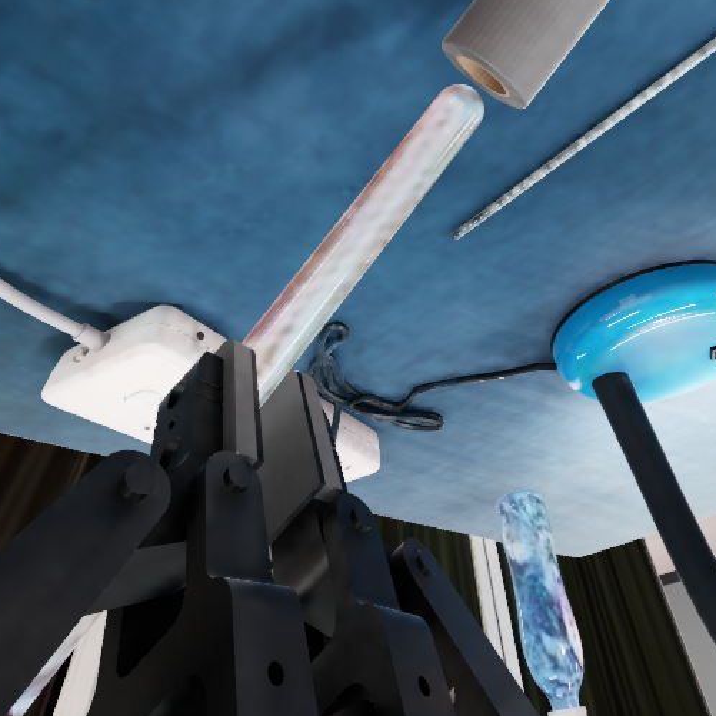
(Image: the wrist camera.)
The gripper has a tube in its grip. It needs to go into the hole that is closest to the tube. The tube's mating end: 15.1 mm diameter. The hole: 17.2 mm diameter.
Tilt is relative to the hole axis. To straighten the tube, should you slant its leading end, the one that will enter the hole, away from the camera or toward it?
toward
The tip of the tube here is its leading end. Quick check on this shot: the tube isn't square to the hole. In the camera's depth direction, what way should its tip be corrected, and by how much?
Toward the camera, 8.4°
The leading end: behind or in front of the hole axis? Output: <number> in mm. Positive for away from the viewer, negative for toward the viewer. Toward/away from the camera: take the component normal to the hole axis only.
2
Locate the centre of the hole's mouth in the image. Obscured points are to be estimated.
(482, 76)
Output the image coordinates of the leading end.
(473, 90)
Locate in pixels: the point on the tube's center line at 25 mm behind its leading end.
(423, 154)
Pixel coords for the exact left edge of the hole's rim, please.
(459, 58)
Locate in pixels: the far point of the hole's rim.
(479, 81)
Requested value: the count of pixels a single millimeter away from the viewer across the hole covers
0.7
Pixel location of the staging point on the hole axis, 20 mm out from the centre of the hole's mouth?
(441, 129)
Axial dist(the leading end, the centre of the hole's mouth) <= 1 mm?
No
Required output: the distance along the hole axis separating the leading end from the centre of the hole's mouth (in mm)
4
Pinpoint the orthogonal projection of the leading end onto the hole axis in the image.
(473, 88)
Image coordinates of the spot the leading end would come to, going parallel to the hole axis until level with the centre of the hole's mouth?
(482, 78)
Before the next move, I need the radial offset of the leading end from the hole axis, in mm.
2
